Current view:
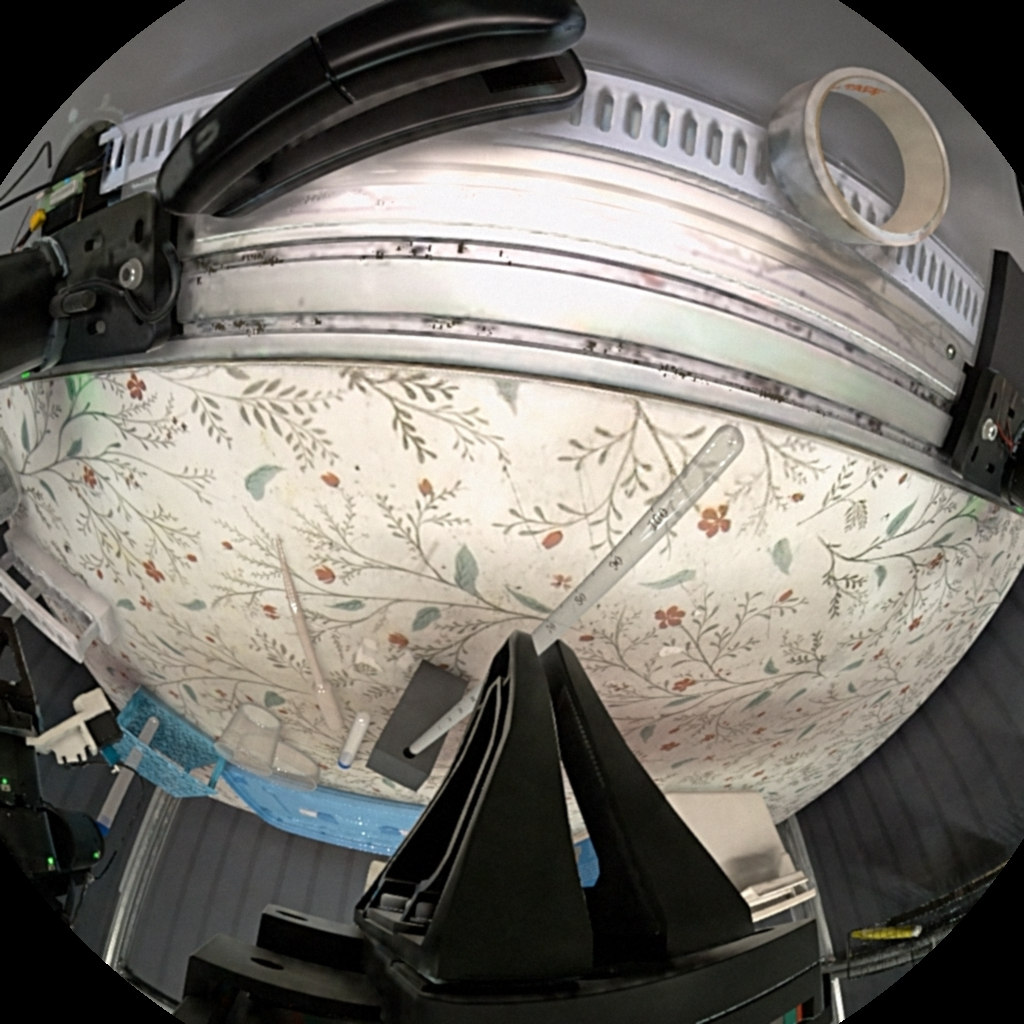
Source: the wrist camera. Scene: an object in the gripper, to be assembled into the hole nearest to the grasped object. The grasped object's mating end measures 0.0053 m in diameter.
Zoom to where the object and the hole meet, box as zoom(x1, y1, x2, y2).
zoom(370, 690, 470, 790)
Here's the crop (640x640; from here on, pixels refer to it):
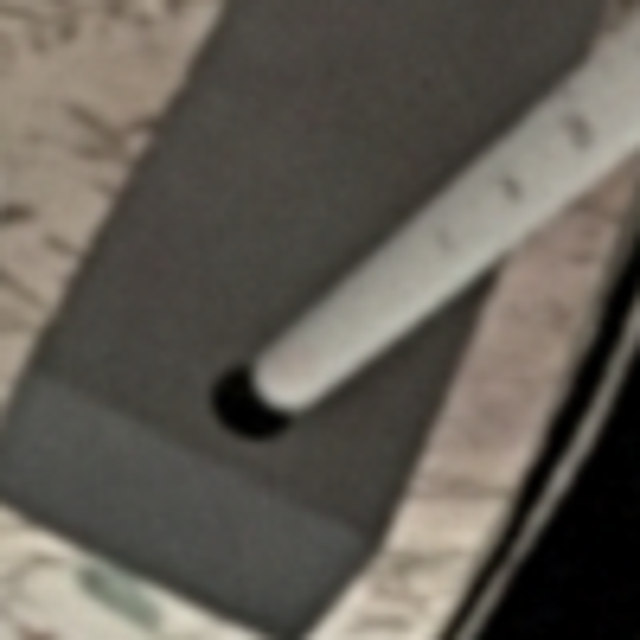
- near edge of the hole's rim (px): [232, 434]
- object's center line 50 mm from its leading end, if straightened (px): [466, 88]
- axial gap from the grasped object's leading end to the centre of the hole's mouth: 0.2 mm
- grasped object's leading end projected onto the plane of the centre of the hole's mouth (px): [281, 381]
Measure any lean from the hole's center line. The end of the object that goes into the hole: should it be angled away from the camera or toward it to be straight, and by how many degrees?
Toward the camera, 11.0°
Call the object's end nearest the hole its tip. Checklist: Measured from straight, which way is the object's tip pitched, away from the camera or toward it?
The tip is pitched 11.0° away from the camera.
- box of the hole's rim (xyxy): [209, 364, 295, 442]
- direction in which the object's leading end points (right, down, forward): [-0.42, 0.66, 0.63]
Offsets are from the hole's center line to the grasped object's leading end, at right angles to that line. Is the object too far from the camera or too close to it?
Too far from the camera, by 3.1 mm.
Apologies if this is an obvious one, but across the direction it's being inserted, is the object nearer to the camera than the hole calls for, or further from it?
further
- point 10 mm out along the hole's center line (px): [282, 354]
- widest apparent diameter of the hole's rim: 88 px
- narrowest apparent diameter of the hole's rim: 74 px
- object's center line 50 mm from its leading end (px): [460, 234]
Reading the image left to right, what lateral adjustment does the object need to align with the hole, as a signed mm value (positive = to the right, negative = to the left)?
-1.0 mm
